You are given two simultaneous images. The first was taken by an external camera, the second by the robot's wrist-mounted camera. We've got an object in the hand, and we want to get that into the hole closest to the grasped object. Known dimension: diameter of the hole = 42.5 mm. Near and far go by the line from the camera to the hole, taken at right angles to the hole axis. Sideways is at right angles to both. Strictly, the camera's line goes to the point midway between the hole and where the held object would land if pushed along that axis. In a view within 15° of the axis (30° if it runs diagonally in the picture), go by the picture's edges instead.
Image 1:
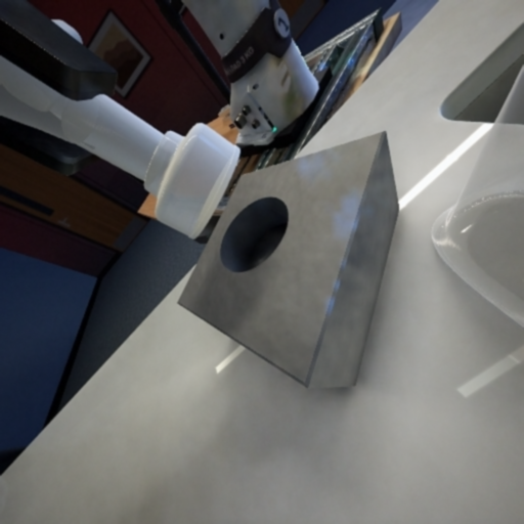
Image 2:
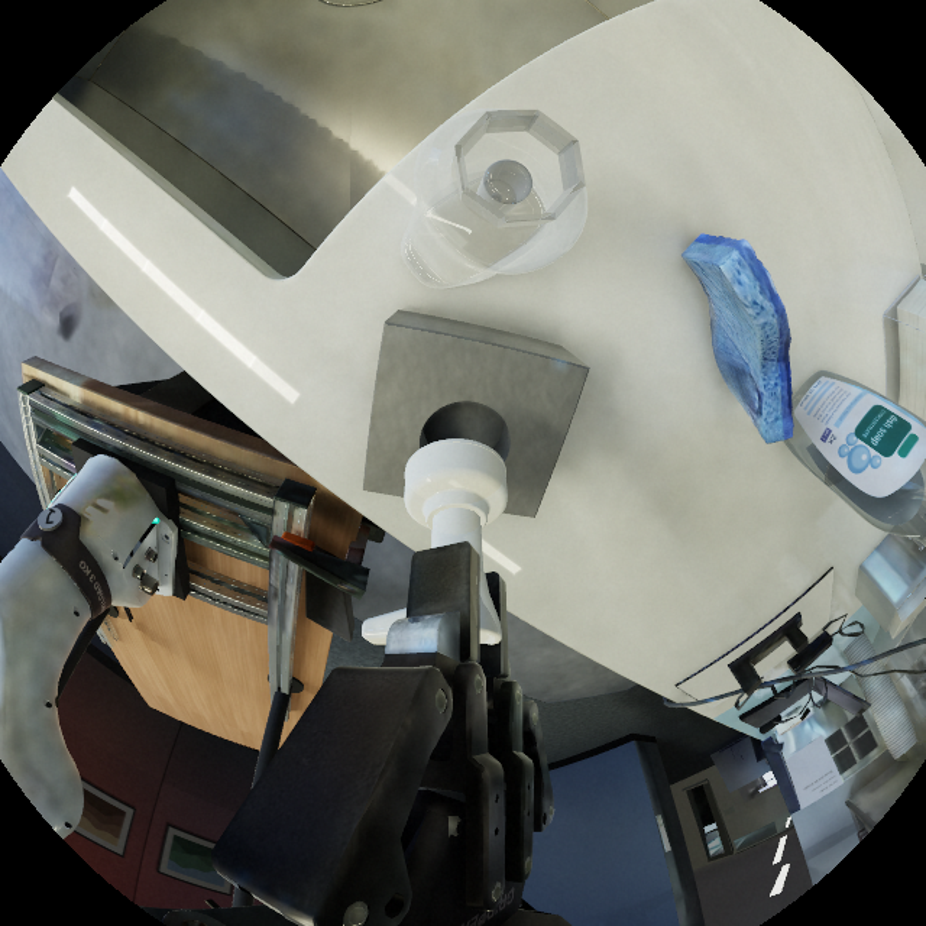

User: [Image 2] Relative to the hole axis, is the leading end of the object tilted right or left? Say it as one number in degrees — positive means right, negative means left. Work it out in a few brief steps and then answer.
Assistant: Leading end at (455, 475)
30 mm back along its center line: (457, 537)
If it were straight, that would be at (457, 519)
The difference has a component of 1.9 px left
At about 2.81 px/mm, that's 1.9 / 2.81 = 0.7 mm
Its tail end leans asin(0.7 / 30) = 1° that way, so its leading end points right
Answer: 1

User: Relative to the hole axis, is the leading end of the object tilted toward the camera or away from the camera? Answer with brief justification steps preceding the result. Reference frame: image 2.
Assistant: Leading end at (455, 475)
30 mm back along its center line: (457, 537)
If it were straight, that would be at (457, 519)
The difference has a component of 19.7 px away from the camera
At about 2.17 px/mm, that's 19.7 / 2.17 = 9.1 mm
Its tail end leans asin(9.1 / 30) = 18° that way, so its leading end points toward the camera
Answer: Toward

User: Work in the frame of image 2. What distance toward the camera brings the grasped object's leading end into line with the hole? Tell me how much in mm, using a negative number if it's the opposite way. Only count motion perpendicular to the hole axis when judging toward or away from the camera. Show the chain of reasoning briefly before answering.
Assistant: Image 2: leading end at (455, 475), hole at (465, 444)
Image 1: leading end at (214, 195), hole at (250, 232)
Let g be the gap along the axis, d the offset away from image 2's camera, and s the offset to the right in image 2
s ≈ -5.1 mm
In image 2 it looks 12.3 mm out along the axis: 0.45 g + 0.89 d + 0.03 s = 12.3
In image 1 it looks 21.9 mm out along the axis: 0.82 g + 0.44 d - 0.37 s = 21.9
Solving: g = 23.2 mm, d = 2.3 mm
Answer: 2.3
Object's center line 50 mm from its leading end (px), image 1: (66, 107)
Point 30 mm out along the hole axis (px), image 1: (201, 191)
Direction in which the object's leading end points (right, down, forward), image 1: [0.80, 0.39, 0.46]
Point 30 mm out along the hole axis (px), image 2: (468, 478)
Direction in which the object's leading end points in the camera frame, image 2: [-0.03, -0.73, 0.68]
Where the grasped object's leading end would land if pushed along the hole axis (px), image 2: (454, 449)
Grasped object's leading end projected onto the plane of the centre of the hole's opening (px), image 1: (249, 225)
